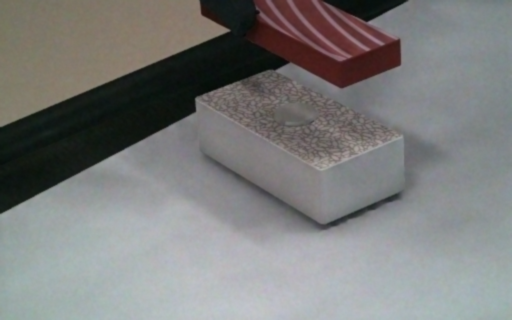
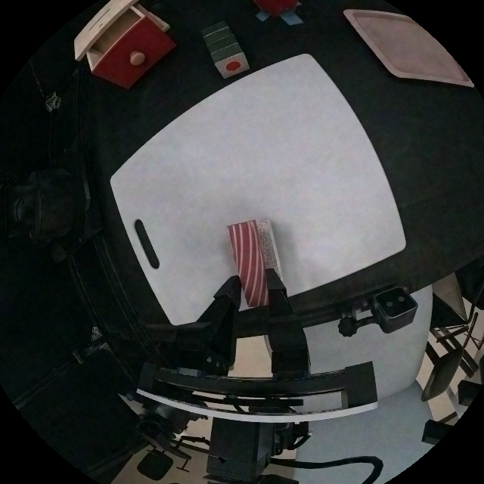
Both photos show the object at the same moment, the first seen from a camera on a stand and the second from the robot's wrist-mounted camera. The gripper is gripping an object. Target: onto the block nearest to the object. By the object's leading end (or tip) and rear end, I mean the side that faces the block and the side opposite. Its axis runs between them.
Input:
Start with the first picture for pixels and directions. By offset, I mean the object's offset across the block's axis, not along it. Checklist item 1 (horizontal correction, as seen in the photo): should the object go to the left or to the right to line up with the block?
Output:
Left
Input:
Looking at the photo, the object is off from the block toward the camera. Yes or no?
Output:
Yes
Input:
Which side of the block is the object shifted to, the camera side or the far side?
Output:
The camera side, 3.4 mm.
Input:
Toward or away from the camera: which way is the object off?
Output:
Toward the camera
